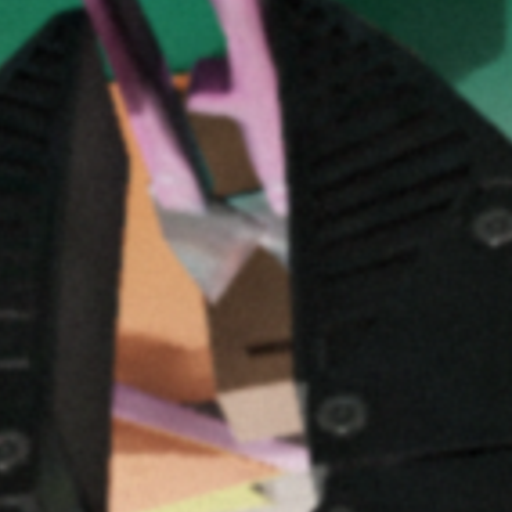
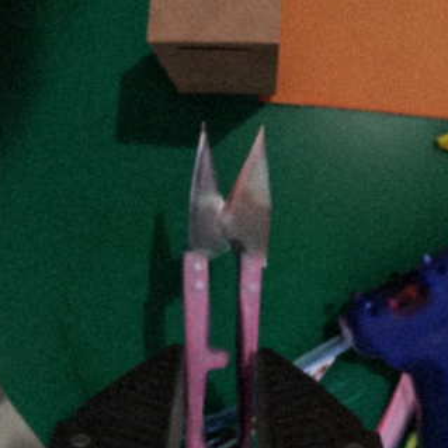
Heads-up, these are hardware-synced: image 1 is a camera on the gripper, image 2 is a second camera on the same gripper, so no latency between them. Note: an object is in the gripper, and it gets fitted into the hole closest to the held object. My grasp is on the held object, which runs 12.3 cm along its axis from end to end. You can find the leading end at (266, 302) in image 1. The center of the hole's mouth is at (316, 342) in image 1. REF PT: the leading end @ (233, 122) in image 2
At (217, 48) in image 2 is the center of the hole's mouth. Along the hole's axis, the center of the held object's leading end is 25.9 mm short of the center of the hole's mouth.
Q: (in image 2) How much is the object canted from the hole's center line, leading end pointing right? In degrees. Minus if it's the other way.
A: 0
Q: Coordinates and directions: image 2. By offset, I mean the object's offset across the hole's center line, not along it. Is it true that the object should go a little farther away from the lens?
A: Yes
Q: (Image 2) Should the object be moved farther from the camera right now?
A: Yes
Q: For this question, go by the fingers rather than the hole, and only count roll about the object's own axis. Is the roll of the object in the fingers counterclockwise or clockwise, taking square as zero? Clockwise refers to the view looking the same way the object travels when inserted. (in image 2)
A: clockwise
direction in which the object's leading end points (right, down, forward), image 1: [0.17, 0.50, 0.85]
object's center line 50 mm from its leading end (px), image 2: (228, 276)
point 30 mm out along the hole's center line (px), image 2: (212, 135)
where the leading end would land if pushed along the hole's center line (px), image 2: (236, 47)
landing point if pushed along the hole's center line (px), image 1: (283, 353)
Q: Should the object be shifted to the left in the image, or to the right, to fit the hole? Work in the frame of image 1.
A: It should be shifted to the right.
